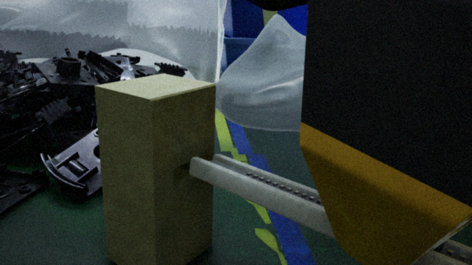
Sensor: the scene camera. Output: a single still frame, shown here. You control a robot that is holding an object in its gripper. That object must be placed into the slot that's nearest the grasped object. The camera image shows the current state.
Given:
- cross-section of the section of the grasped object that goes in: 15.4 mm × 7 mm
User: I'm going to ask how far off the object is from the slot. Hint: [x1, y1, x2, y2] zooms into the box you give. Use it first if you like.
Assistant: [140, 70, 330, 260]
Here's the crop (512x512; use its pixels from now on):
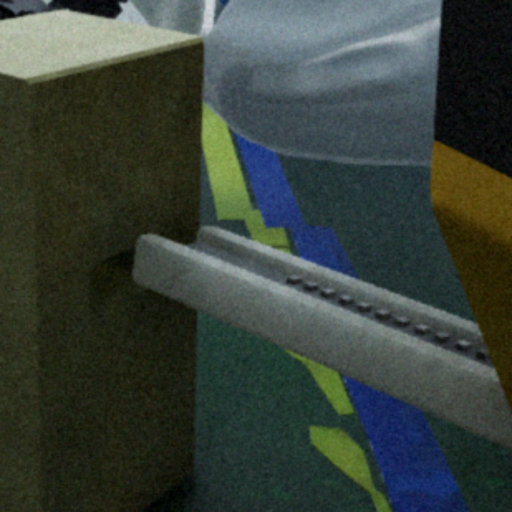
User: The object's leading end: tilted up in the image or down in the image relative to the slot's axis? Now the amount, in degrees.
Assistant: Up, 3°
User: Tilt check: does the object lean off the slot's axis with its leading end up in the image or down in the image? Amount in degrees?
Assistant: Up, 3°
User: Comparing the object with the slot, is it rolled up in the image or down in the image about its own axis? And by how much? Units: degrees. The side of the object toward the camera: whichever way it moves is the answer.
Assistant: Up, 10°
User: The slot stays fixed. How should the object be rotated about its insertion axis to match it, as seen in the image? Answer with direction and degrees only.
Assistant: counterclockwise 10 degrees
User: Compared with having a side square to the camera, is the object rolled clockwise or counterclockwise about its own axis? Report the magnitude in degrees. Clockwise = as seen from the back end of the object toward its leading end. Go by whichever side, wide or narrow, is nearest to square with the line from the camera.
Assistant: Counterclockwise, 22°
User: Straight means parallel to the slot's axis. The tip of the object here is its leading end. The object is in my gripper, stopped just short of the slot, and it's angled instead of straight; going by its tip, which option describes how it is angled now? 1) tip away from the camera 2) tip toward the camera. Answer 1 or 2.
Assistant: 1
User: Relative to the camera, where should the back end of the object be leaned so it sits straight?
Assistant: Away from the camera
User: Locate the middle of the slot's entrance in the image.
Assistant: (129, 273)
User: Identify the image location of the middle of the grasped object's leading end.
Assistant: (170, 251)
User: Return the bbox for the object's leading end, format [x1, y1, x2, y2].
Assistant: [126, 222, 211, 282]
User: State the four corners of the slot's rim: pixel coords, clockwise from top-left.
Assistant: (89, 266), (165, 232), (165, 279), (90, 317)
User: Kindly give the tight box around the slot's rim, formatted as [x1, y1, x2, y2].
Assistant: [89, 232, 165, 317]
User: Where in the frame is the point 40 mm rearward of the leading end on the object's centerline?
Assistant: (408, 347)
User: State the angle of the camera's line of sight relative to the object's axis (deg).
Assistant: 48°
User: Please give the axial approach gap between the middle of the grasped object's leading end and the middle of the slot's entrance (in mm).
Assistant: 6.4 mm
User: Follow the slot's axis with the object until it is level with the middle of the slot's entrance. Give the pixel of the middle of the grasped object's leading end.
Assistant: (135, 239)
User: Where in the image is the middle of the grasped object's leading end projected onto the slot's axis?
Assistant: (163, 285)
